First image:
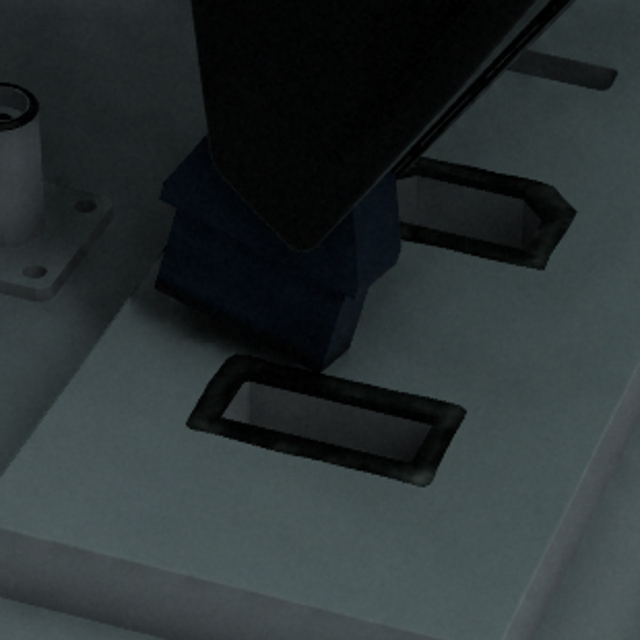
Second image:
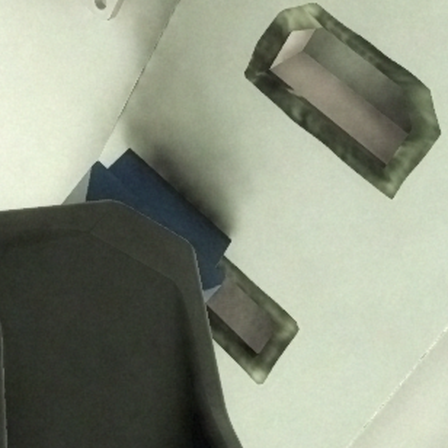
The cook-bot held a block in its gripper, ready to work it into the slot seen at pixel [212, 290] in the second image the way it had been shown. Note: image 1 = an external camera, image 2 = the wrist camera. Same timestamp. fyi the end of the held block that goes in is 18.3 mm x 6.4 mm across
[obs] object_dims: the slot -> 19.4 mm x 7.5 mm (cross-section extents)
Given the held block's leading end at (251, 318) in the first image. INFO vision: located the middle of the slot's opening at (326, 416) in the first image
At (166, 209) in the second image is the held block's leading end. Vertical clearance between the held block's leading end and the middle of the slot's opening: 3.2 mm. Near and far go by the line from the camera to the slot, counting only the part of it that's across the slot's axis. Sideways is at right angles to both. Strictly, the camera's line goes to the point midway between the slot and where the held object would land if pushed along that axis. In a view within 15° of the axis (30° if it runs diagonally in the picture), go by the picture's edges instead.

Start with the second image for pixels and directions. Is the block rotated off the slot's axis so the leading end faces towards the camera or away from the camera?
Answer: away
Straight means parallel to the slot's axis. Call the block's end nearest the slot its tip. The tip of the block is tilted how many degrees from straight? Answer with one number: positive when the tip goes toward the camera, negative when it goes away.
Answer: -12°
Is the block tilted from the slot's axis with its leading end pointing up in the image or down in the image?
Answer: up
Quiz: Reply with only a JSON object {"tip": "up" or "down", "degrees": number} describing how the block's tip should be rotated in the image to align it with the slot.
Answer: {"tip": "down", "degrees": 9}
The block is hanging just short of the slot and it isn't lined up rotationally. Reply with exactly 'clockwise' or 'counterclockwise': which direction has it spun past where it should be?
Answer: clockwise
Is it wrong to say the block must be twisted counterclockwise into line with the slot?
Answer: No
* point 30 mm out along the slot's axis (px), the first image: (329, 149)
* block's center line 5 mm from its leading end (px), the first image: (265, 275)
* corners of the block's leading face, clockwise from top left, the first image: (153, 288), (186, 264), (349, 348), (319, 374)
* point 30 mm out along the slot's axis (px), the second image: (68, 418)
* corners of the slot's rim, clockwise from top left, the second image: (172, 223), (279, 325), (254, 360), (151, 259)
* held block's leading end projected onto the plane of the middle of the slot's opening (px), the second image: (180, 200)
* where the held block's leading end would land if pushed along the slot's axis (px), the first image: (252, 345)
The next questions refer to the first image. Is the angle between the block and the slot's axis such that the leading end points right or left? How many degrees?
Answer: left, 15°
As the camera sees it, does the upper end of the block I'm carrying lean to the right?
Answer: Yes
